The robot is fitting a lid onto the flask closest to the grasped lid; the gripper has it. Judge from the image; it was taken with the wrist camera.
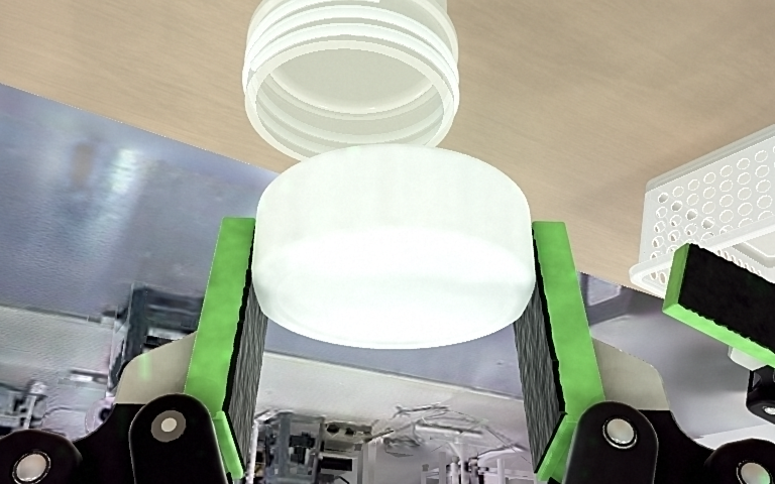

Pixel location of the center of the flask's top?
(348, 113)

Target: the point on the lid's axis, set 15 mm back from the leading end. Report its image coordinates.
(392, 287)

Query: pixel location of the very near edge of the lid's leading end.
(400, 140)

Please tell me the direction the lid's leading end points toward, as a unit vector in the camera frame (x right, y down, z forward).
[0.01, -0.88, 0.47]

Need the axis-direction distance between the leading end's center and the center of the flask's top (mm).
25 mm

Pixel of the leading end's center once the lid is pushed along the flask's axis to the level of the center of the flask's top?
(394, 119)

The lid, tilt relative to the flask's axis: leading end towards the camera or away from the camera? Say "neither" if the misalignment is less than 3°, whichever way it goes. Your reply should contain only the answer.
neither

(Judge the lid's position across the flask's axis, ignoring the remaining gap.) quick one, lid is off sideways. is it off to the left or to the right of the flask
to the right

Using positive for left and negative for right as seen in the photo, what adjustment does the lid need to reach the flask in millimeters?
+10 mm

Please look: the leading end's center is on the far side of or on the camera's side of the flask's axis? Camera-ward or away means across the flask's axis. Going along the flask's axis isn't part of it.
Far side

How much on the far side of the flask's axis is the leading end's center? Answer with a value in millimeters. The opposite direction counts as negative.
1
